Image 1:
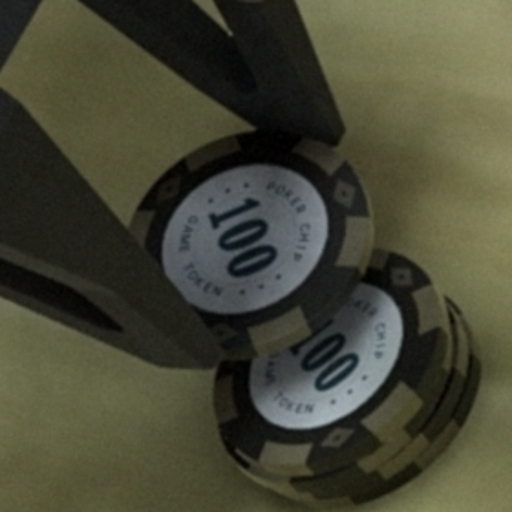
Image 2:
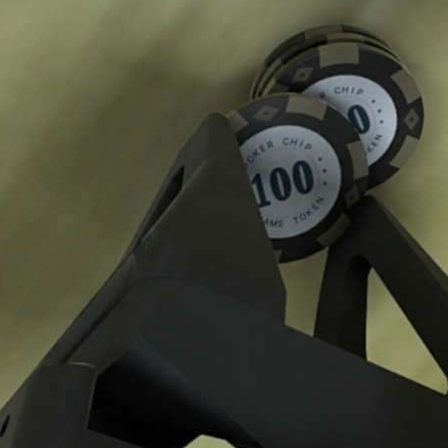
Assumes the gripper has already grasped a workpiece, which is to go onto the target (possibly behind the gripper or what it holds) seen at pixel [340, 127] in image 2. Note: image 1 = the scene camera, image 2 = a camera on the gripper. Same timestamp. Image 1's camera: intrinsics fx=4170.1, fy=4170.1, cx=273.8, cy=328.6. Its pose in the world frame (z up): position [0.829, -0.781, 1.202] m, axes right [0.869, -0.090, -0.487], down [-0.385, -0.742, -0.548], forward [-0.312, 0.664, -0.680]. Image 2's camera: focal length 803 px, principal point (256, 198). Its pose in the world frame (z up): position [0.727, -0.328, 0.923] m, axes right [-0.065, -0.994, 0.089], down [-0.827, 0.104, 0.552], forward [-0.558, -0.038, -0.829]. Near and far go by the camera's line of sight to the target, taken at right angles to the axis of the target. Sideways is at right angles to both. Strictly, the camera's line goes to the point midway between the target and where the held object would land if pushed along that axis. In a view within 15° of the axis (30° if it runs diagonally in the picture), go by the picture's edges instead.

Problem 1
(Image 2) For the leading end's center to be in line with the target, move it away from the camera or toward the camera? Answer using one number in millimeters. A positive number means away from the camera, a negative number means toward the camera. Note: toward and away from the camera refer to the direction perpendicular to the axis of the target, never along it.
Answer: -2

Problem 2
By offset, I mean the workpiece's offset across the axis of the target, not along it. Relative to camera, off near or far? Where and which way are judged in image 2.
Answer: Far

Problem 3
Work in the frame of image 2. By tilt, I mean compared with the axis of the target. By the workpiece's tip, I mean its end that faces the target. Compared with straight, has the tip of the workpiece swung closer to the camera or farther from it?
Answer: farther

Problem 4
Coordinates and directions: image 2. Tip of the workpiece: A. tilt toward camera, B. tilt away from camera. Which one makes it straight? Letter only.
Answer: A

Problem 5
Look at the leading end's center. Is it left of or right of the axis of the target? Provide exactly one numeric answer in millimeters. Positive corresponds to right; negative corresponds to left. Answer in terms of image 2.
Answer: -17
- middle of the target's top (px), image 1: (324, 354)
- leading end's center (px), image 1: (250, 249)
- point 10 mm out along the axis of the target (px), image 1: (293, 319)
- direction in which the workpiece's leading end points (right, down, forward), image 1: [0.30, 0.50, 0.81]
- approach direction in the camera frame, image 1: [0.49, 0.55, 0.68]
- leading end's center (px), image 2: (280, 178)
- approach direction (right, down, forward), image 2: [-0.09, -0.55, 0.83]
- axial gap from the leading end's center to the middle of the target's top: 12 mm
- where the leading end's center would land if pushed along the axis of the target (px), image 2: (274, 152)
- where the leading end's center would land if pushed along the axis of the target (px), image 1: (286, 290)
